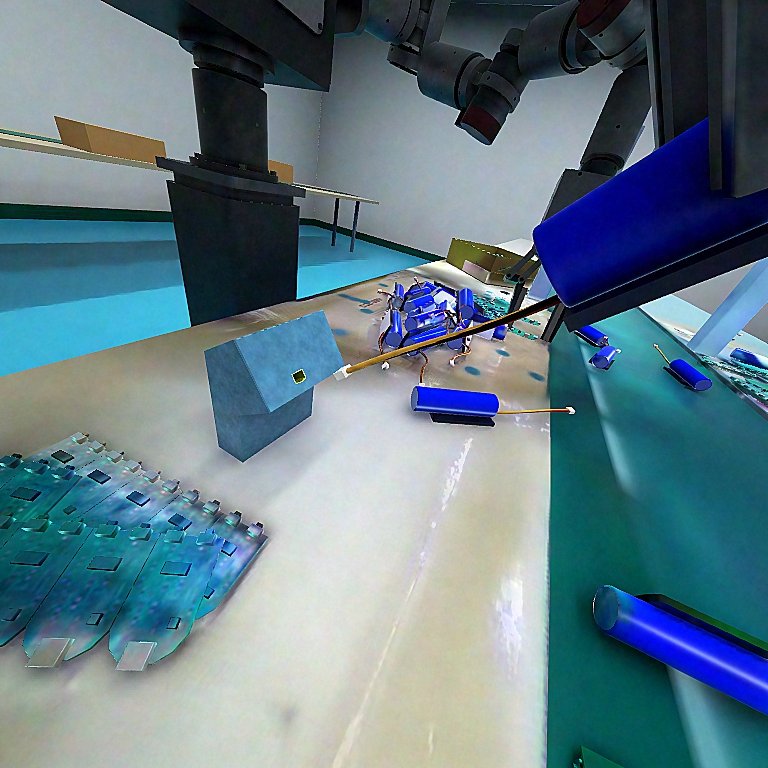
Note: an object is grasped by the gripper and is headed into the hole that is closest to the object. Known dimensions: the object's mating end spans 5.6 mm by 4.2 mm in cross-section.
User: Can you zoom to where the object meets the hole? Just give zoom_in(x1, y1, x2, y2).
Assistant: zoom_in(230, 250, 440, 460)
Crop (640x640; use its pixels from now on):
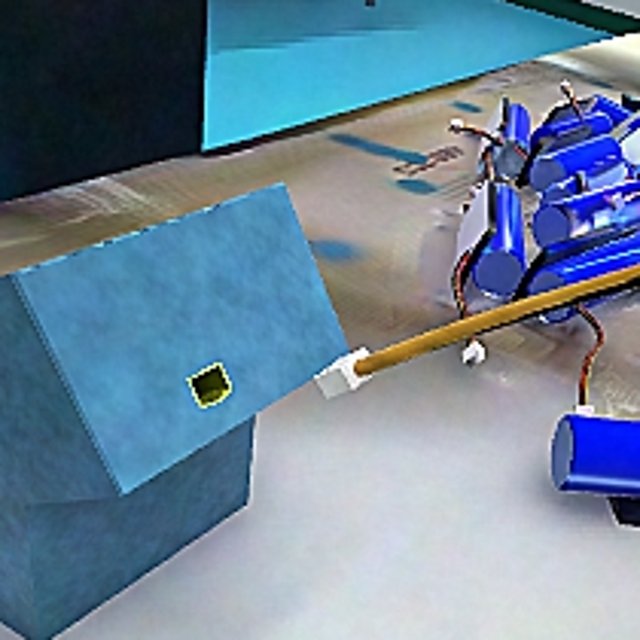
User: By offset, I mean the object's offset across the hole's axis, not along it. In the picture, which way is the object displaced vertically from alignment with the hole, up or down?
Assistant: Down
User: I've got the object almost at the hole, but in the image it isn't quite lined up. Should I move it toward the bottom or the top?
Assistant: top
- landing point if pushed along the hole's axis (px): (172, 408)
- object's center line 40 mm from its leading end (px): (572, 250)
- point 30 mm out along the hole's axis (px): (347, 360)
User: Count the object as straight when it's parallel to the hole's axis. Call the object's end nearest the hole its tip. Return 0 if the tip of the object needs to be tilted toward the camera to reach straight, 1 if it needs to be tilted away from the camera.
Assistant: 0
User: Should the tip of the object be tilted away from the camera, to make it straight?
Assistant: No
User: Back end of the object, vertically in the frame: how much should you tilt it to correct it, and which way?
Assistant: 13°, down
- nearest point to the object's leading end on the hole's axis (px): (370, 356)
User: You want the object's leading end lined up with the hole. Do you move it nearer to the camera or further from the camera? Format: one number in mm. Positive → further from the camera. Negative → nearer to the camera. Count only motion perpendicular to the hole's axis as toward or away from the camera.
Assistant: 7.9
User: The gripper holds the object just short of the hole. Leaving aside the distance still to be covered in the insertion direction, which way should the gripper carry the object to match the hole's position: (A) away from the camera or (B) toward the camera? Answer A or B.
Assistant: A
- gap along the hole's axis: 34.4 mm
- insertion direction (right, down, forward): [-0.80, 0.11, 0.59]
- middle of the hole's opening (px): (211, 386)
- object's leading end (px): (333, 379)
